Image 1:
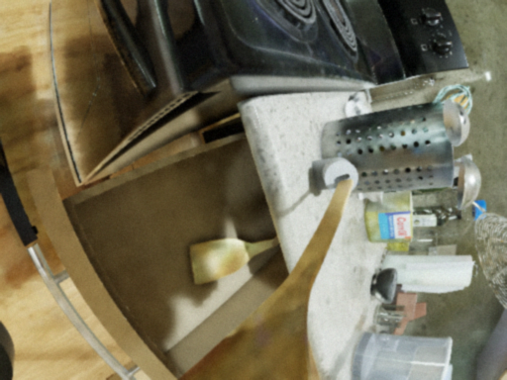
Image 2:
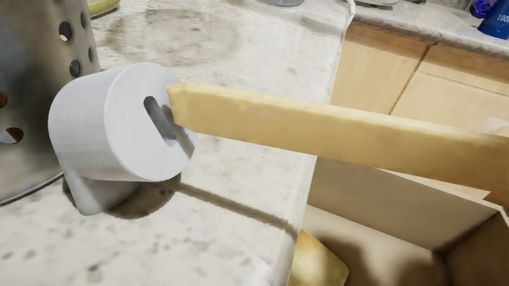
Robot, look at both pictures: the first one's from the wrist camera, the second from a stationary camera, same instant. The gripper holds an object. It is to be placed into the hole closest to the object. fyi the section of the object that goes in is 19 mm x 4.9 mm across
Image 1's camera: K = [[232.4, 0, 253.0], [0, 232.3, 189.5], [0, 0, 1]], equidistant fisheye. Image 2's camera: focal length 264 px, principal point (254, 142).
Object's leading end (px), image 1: (346, 181)
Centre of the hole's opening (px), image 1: (341, 178)
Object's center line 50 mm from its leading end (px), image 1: (340, 197)
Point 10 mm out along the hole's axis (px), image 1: (342, 180)
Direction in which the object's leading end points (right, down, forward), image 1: [0.48, -0.35, 0.81]
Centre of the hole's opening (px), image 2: (161, 122)
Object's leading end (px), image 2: (171, 104)
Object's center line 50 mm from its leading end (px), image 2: (320, 132)
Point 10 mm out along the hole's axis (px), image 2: (183, 120)
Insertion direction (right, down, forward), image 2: [-0.90, 0.04, 0.44]
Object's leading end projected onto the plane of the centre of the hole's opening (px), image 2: (161, 105)
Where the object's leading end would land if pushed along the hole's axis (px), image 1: (345, 180)
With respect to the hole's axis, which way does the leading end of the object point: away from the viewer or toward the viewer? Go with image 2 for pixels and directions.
Toward
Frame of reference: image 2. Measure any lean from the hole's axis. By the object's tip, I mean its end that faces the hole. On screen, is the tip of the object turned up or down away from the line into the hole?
up
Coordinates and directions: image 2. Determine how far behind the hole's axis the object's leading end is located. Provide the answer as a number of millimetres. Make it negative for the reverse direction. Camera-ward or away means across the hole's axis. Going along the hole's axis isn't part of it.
1.5
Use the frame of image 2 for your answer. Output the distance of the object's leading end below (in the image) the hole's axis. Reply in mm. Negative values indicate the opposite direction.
-5.7
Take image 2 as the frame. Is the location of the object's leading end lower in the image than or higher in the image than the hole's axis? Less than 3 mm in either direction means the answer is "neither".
Higher
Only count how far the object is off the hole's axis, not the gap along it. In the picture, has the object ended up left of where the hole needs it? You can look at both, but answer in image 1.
No
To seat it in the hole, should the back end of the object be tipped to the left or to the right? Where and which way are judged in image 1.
right
